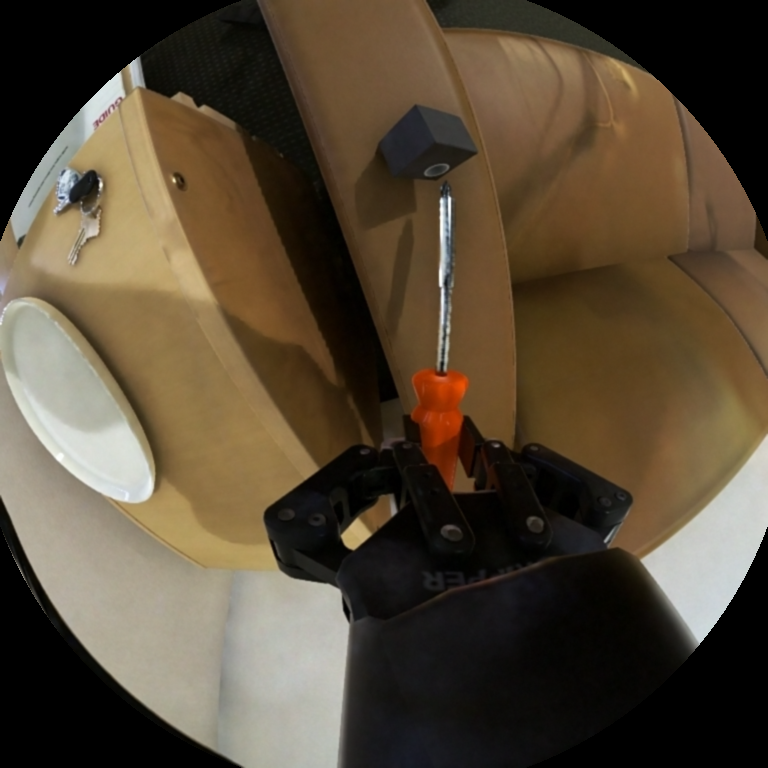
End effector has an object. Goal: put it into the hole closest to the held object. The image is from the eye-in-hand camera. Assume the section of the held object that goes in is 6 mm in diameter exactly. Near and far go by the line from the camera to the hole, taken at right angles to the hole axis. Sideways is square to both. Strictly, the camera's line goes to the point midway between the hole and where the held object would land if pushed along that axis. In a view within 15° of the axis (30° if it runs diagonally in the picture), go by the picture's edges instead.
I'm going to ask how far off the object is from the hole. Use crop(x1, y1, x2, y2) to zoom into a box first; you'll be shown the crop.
crop(390, 120, 490, 220)
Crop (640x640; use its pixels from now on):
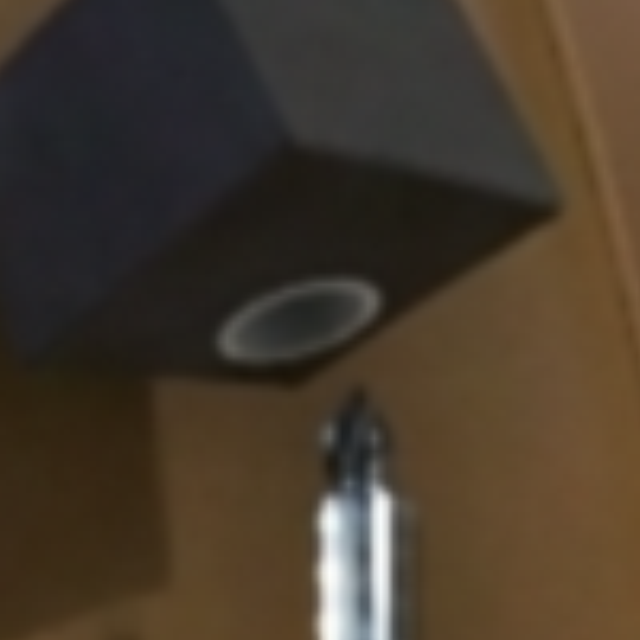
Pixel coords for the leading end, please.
(359, 386)
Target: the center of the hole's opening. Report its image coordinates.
(299, 321)
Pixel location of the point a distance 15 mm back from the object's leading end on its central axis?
(362, 553)
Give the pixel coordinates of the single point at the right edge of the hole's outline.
(366, 299)
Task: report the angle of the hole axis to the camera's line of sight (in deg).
66 degrees
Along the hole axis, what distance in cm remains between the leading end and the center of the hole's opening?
0.41 cm
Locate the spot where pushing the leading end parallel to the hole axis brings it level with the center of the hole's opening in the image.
(341, 345)
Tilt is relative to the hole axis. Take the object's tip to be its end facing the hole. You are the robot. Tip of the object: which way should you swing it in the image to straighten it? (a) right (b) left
b
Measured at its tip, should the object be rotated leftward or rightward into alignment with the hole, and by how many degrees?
Leftward, 20°
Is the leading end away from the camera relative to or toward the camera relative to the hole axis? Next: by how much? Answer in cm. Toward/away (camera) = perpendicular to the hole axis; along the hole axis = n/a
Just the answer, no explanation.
Away, 0.73 cm
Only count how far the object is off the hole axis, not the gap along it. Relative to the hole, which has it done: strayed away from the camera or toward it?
away
